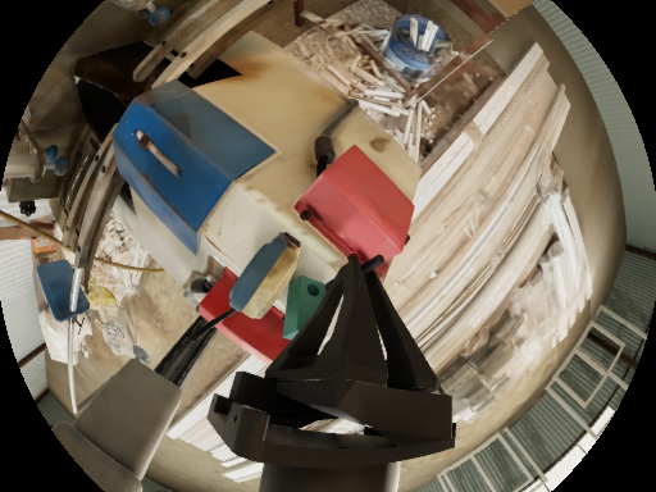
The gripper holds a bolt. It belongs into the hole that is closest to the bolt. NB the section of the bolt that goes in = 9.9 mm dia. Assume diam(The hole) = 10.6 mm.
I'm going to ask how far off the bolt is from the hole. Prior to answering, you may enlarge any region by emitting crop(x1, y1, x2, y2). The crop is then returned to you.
crop(280, 240, 410, 370)
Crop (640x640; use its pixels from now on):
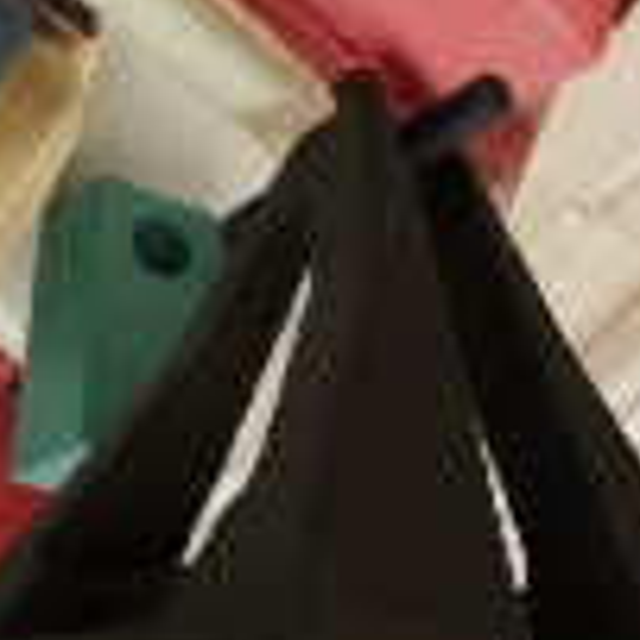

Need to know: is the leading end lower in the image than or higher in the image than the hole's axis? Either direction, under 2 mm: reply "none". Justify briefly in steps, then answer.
Leading end at (249, 240), hole at (161, 246)
Gap along the axis ≈ 18.6 mm
Pushed straight in, it lands at (176, 289)
Its miss has a component of 44.4 px toward the bottom of the picture
Scale that way ≈ 6.57 px/mm
Offset = 44.4 / 6.57 = 6.8 mm
Final answer: lower

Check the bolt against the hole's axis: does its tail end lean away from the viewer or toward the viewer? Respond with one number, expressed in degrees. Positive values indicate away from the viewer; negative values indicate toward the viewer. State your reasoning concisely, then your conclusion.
If it were straight, the bolt would be seen about 46° from end-on
It's seen about 41° from end-on
Its tail end leans 46 - 41 = 5° toward the viewer, so its leading end points away from the viewer
Final answer: -5
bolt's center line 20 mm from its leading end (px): (339, 187)
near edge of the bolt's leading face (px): (227, 256)
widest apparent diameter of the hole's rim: 70 px
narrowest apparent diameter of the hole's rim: 52 px
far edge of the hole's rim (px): (182, 232)
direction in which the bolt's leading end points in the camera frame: [-0.56, 0.47, 0.69]
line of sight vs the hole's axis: 42°
